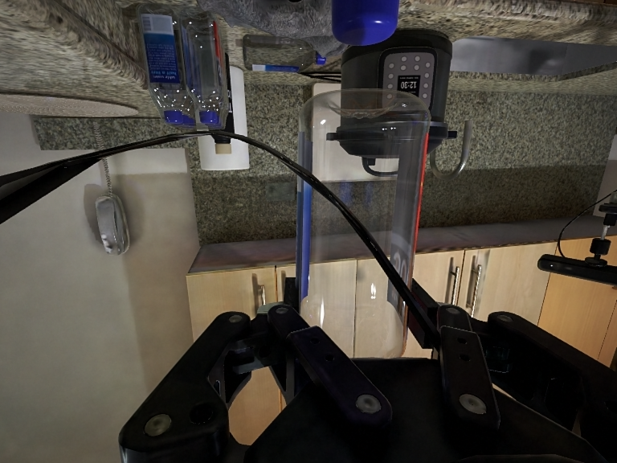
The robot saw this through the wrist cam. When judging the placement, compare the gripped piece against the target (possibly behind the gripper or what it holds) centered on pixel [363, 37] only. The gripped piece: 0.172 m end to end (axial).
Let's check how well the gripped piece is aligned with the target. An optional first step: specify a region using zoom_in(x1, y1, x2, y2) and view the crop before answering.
zoom_in(170, 0, 500, 330)
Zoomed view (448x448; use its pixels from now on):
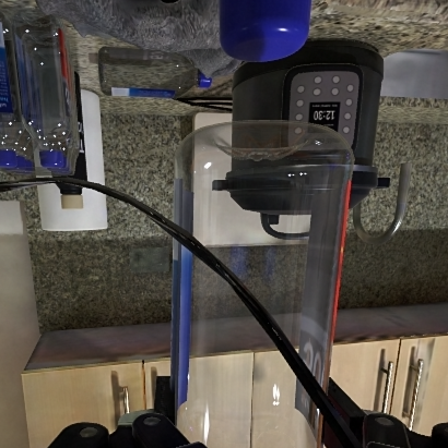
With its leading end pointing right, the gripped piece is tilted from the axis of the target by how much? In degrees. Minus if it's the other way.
1.5
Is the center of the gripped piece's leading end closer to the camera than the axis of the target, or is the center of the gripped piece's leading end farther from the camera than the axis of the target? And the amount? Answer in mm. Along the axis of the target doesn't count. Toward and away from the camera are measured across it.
1 mm closer
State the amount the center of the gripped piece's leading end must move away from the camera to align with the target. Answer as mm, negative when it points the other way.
1
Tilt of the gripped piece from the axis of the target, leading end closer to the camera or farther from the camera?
farther
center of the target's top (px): (262, 50)
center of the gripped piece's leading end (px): (259, 136)
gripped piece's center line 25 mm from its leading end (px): (255, 206)
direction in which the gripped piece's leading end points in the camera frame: [0.03, -0.98, -0.21]
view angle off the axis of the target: 71.9°
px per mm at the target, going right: 2.9
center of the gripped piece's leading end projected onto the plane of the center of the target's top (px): (263, 49)
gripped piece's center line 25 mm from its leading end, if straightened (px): (257, 206)
